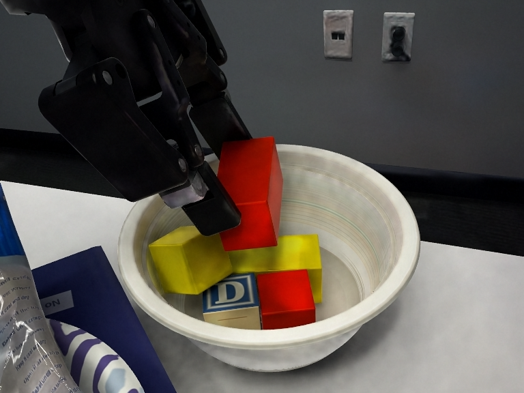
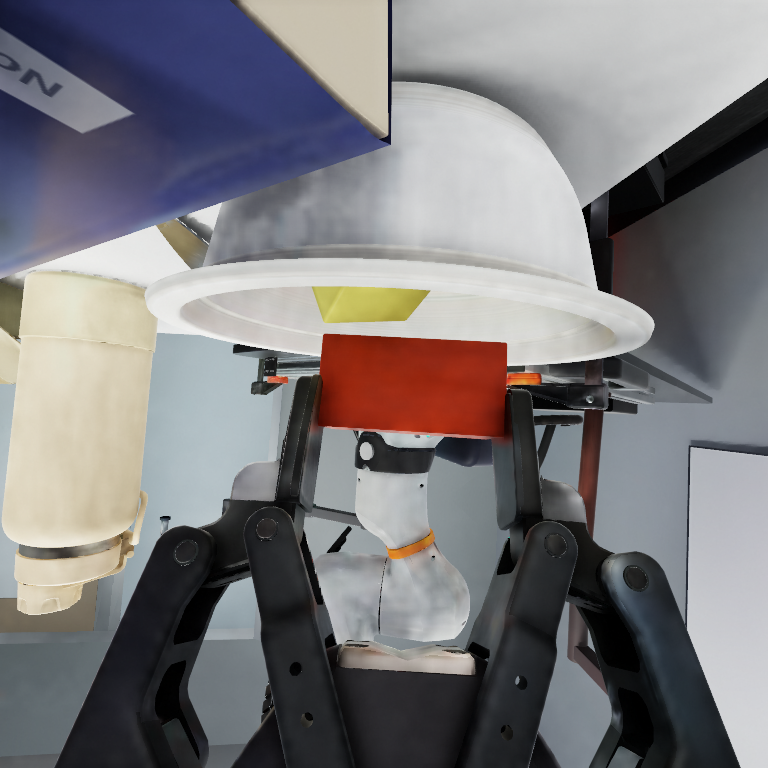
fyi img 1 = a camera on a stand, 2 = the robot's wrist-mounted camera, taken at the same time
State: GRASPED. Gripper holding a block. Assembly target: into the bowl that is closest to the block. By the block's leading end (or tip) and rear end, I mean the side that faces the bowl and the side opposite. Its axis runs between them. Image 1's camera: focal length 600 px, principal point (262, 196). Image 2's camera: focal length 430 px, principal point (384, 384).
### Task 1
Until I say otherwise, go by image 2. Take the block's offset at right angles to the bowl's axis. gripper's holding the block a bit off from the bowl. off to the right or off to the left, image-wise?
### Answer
to the right

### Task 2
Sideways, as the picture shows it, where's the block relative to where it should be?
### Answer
Too far right

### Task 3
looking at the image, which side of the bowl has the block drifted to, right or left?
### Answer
right

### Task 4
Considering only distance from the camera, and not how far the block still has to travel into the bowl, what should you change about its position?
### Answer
Move it farther from the camera

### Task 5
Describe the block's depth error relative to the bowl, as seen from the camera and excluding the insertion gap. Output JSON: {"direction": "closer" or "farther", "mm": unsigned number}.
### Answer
{"direction": "closer", "mm": 6}

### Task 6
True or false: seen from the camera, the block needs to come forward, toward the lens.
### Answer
False

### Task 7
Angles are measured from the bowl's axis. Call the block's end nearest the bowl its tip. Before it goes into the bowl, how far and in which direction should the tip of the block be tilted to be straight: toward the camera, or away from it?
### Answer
5° toward the camera

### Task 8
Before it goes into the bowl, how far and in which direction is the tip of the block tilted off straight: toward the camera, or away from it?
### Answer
5° away from the camera

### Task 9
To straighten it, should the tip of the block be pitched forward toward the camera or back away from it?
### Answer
The tip should be pitched forward toward the camera.
